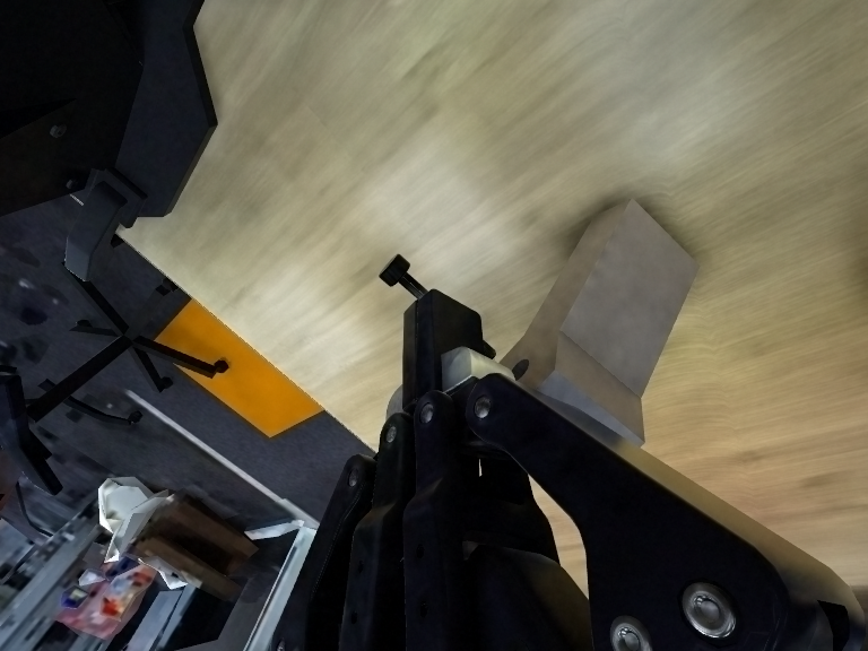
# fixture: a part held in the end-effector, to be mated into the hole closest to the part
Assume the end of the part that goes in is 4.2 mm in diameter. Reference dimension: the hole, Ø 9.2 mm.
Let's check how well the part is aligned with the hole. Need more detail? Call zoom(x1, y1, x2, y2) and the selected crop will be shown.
zoom(450, 320, 570, 440)
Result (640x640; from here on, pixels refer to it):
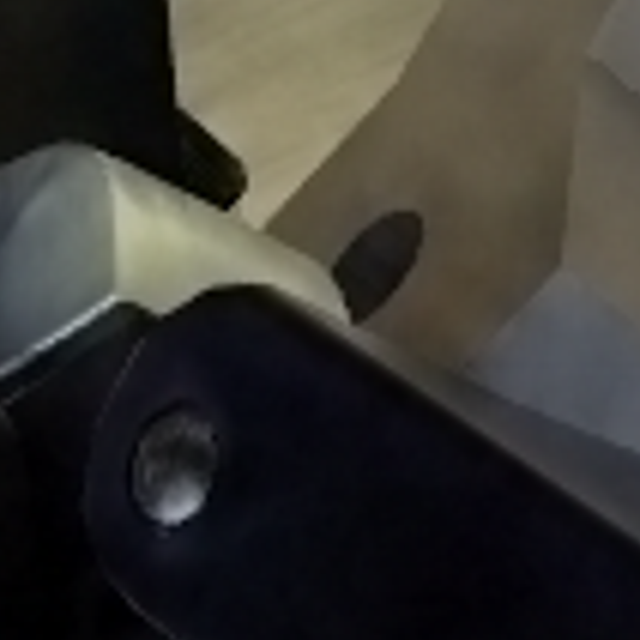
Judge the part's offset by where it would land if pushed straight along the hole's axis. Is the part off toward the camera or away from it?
away
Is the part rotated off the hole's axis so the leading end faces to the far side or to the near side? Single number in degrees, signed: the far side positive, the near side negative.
+1.9
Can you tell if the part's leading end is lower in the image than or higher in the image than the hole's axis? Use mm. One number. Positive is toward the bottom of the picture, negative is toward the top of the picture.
+1.8
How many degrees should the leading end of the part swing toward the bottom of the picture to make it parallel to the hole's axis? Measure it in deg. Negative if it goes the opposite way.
-2.8
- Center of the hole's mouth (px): (369, 269)
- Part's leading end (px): (230, 194)
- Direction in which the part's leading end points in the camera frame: [0.73, 0.63, 0.26]
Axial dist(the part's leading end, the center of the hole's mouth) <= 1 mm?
No
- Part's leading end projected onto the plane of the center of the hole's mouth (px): (325, 270)
